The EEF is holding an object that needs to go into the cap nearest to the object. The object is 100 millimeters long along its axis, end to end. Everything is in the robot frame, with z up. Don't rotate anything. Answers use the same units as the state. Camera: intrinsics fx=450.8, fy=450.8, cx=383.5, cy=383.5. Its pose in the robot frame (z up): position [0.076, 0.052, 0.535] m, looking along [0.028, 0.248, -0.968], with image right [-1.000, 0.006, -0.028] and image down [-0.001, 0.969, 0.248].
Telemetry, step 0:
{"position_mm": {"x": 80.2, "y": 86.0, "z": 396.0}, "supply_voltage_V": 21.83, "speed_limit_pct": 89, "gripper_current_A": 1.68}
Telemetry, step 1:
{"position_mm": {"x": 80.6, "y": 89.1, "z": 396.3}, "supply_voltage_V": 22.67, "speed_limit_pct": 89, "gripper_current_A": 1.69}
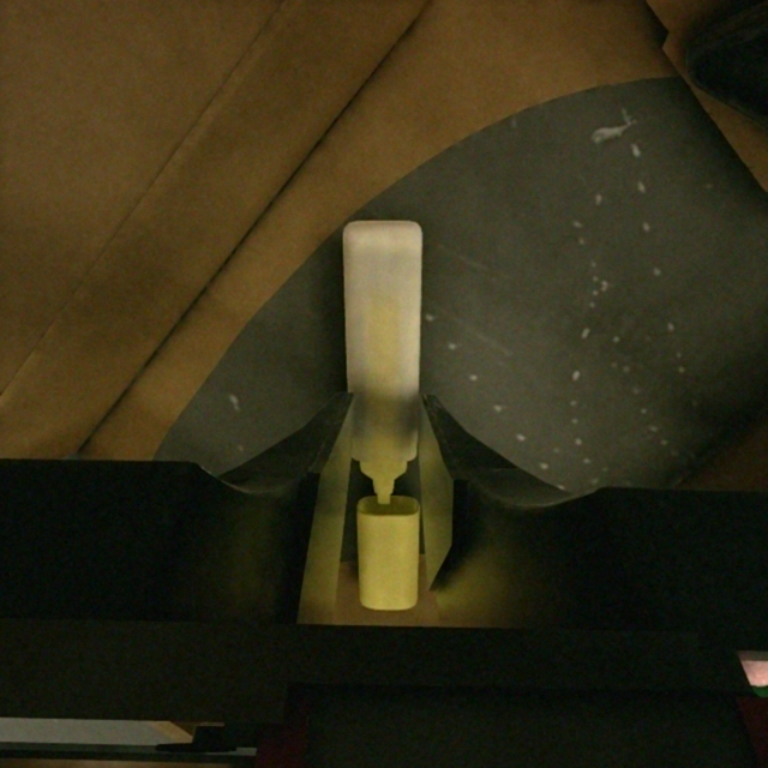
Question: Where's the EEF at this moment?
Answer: {"x": 80.6, "y": 89.1, "z": 396.3}
